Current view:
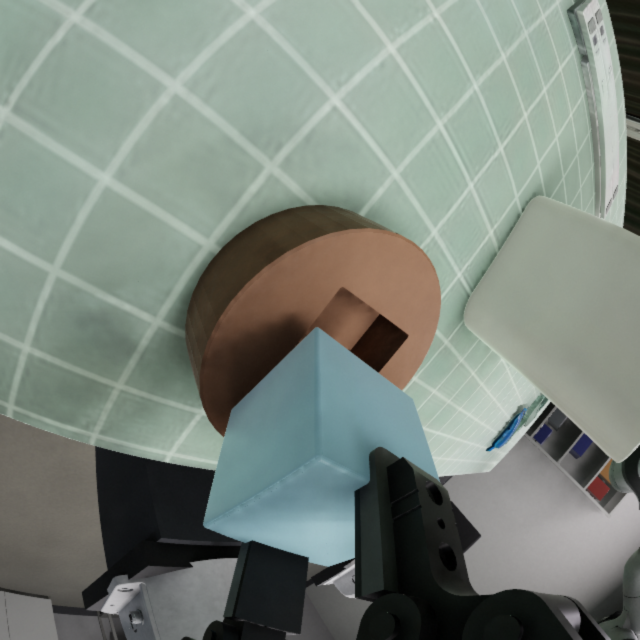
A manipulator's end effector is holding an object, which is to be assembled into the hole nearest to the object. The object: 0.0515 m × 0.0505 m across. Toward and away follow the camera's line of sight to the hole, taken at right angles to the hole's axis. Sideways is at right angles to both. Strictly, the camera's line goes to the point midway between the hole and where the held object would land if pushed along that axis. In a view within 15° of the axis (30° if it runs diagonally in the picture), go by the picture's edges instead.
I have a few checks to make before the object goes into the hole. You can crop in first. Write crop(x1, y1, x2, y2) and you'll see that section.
crop(80, 250, 470, 640)
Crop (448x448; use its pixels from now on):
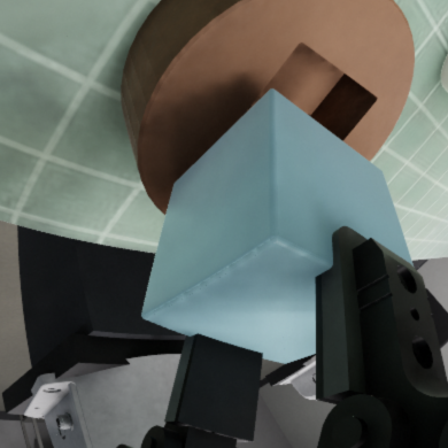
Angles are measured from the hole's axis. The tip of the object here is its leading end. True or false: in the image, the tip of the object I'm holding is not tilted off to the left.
True
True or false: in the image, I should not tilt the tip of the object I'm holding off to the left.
False
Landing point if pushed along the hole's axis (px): (256, 149)
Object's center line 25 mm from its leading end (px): (279, 239)
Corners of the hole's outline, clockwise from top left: (300, 41), (378, 98), (296, 193), (201, 170)
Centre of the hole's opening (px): (298, 131)
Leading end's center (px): (277, 179)
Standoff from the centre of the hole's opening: 0.016 m
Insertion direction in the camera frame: [-0.46, -0.51, 0.72]
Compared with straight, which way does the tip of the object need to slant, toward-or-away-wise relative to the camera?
Toward the camera
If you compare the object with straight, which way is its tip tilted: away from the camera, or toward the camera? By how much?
Away from the camera, 18 degrees
